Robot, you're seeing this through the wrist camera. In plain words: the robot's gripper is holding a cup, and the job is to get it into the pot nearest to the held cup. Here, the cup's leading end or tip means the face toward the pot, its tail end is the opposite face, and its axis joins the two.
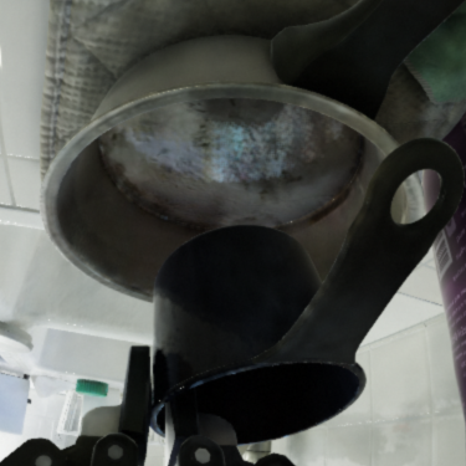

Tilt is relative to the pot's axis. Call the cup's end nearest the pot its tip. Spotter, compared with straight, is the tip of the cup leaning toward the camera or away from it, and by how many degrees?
Away from the camera, 16°
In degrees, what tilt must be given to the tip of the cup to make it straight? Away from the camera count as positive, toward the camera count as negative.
-16°
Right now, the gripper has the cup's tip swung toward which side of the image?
Left
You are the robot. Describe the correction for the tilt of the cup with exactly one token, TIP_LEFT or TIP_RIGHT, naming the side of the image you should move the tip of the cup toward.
TIP_RIGHT
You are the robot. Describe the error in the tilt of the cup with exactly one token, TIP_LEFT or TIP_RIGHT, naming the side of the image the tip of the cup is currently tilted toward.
TIP_LEFT
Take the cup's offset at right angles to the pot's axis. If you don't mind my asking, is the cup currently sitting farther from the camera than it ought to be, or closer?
farther
